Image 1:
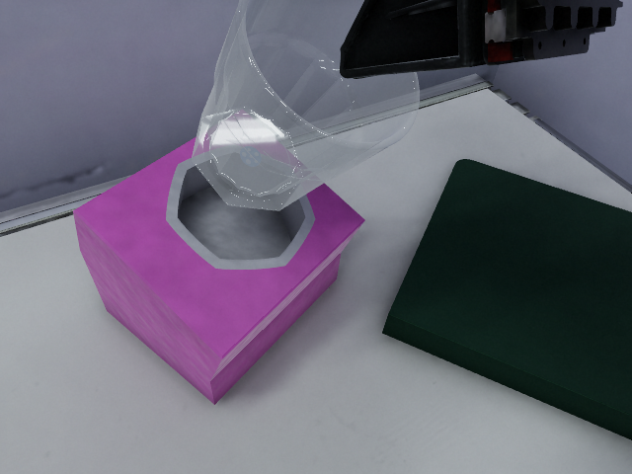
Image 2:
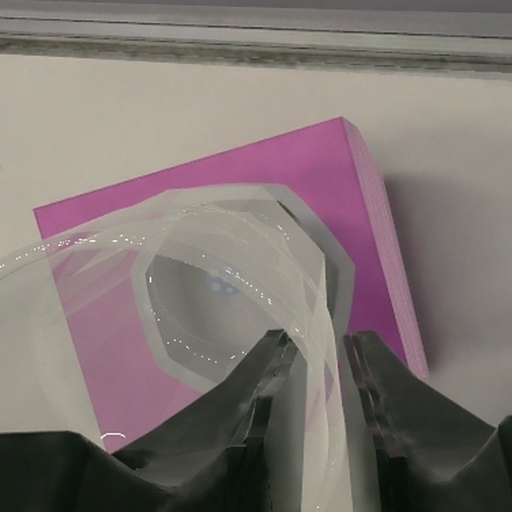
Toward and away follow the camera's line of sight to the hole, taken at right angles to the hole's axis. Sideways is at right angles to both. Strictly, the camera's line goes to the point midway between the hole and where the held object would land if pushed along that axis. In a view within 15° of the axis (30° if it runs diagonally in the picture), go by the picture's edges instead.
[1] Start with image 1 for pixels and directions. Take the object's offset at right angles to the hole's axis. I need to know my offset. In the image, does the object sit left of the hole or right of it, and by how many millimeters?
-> Left of it, 4.5 mm
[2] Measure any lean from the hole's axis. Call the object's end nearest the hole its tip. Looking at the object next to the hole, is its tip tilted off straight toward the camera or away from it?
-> Its tip is tilted off away from the camera.
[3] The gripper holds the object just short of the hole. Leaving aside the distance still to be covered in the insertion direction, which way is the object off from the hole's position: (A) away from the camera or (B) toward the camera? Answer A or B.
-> A
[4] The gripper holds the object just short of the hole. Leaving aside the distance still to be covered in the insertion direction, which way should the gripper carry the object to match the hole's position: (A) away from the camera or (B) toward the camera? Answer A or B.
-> B
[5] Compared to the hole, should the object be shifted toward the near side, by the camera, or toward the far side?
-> Toward the near side, 10.5 mm.
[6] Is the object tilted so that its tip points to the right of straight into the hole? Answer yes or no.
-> no
